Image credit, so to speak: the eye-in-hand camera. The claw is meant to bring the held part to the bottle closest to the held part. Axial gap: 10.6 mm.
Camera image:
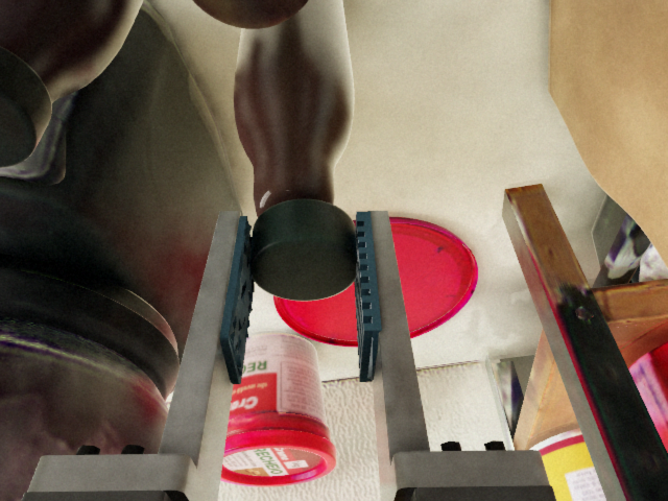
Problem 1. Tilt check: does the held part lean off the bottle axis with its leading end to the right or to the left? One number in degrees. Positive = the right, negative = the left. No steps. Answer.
0
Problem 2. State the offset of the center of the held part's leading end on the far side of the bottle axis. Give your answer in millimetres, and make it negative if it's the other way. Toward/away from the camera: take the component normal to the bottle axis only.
-3.5
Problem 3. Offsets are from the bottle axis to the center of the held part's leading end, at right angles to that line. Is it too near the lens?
Yes
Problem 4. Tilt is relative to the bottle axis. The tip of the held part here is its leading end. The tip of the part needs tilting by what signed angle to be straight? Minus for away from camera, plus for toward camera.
-2°
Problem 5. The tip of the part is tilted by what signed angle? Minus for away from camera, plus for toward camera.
+2°
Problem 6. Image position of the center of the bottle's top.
[294, 216]
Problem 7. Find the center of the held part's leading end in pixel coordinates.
[304, 233]
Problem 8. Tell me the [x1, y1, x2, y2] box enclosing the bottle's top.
[261, 192, 326, 237]
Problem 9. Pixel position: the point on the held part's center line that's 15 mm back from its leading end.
[304, 273]
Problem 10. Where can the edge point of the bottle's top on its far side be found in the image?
[294, 238]
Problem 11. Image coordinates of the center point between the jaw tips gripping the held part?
[305, 241]
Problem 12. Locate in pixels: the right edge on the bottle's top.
[327, 216]
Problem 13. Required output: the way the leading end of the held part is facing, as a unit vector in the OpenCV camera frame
[-0.04, -0.79, 0.61]
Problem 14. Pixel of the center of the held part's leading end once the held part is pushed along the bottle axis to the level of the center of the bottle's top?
[304, 208]
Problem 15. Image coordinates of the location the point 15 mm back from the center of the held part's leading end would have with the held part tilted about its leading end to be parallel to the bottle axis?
[305, 272]
